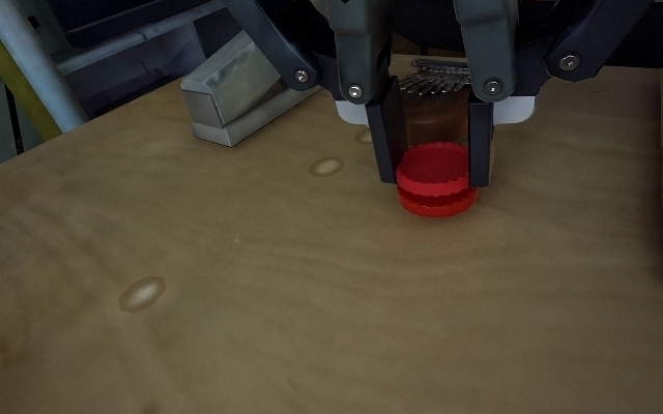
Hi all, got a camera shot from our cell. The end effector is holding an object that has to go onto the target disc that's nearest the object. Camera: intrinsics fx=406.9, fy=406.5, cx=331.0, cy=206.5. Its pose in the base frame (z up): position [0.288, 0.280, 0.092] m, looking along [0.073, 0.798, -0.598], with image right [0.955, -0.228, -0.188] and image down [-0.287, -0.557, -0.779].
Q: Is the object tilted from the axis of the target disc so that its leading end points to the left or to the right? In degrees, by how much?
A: 1 degree right
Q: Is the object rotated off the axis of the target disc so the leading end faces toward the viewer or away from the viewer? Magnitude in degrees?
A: 1 degree toward
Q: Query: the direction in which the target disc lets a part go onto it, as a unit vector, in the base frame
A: [0.00, 0.00, -1.00]
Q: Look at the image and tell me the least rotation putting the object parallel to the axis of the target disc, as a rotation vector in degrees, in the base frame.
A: [2, 0, 0]
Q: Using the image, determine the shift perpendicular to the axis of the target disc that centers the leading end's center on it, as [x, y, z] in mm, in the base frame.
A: [0.1, 0.2, 0.0]
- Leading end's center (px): (435, 173)
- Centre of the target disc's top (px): (436, 182)
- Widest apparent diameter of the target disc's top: 81 px
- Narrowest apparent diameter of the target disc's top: 45 px
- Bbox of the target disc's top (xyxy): [397, 160, 477, 206]
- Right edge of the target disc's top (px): (478, 179)
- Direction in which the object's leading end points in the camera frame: [0.19, 0.79, 0.58]
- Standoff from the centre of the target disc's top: 0.42 cm
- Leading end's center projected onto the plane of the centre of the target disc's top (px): (436, 182)
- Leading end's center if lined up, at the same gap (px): (435, 173)
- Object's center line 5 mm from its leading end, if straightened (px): (435, 163)
